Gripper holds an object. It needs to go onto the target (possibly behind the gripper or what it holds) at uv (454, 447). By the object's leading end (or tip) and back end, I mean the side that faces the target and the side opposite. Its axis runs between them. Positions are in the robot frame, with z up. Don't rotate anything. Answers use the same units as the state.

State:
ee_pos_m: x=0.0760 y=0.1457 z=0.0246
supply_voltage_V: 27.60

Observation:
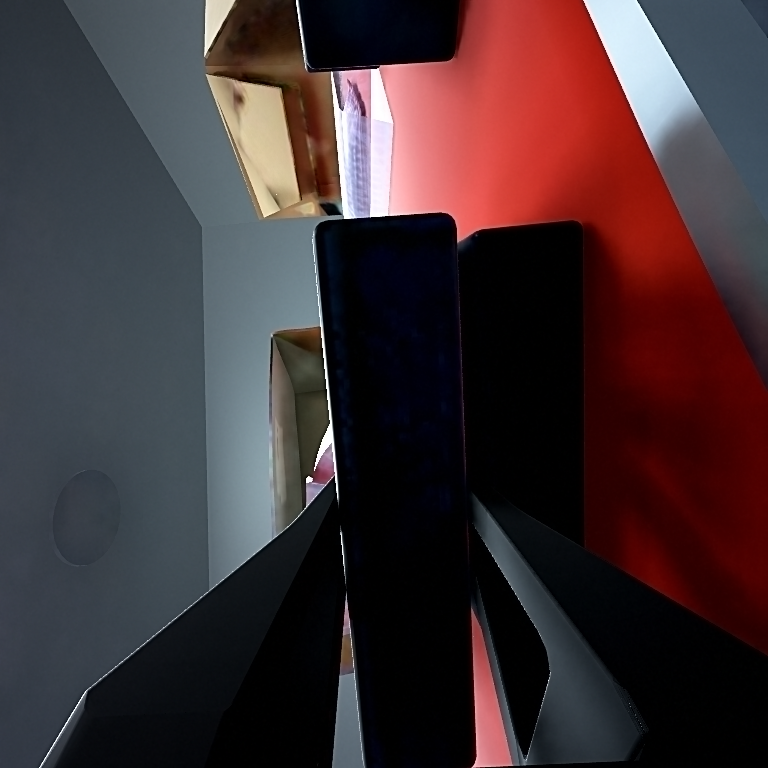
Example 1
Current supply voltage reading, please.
27.60 V
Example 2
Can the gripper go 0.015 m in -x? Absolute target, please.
x=0.0610 y=0.1457 z=0.0246
